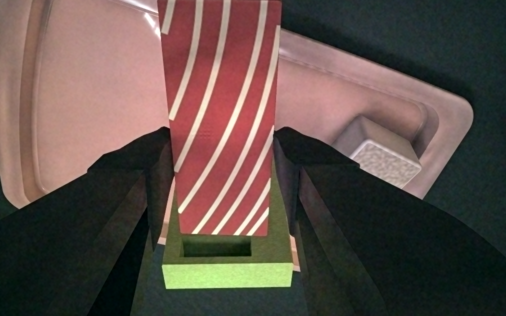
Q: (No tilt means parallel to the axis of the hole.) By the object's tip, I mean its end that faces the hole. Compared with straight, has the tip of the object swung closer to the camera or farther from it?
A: closer
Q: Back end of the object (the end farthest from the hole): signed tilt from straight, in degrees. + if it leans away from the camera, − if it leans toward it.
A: 3.3°
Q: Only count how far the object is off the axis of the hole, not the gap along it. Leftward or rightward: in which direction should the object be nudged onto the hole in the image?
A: Leftward
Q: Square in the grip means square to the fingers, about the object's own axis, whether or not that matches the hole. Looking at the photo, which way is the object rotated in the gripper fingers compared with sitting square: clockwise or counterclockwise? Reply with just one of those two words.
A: clockwise
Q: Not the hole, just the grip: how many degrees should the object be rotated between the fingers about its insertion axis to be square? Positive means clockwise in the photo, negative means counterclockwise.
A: -2.1°
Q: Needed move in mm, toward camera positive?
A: -19 mm
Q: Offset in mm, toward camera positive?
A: 19 mm
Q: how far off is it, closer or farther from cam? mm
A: closer, 19 mm
